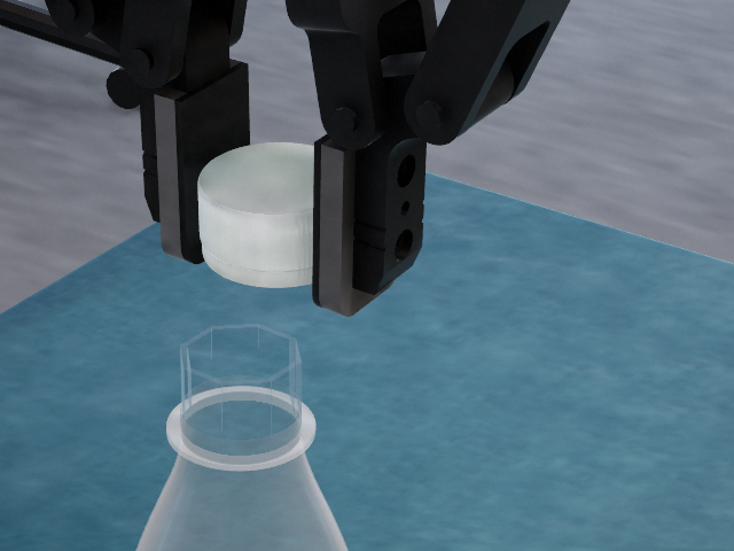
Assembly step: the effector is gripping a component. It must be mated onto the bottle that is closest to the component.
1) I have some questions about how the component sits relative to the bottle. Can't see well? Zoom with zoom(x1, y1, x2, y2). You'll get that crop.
zoom(80, 110, 440, 470)
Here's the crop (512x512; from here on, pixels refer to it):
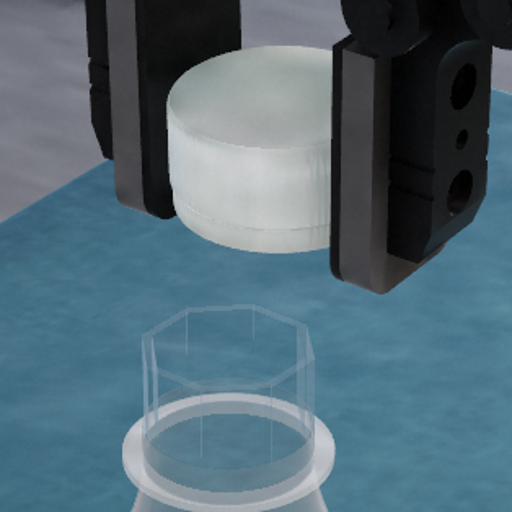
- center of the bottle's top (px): [227, 347]
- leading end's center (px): [282, 198]
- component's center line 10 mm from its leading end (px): [280, 136]
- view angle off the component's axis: 61°
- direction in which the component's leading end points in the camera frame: [0.00, 0.86, 0.50]
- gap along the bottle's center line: 24.0 mm
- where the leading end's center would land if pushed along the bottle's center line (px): [282, 346]
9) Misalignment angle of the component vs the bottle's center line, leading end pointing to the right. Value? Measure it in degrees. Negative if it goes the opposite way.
1
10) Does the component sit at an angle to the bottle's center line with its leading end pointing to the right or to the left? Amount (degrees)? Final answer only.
1° right
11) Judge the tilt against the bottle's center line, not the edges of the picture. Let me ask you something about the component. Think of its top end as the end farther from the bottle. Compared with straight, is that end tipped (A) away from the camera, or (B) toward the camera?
B
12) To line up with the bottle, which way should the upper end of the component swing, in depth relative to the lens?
Away from the lens
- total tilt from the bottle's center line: 2°
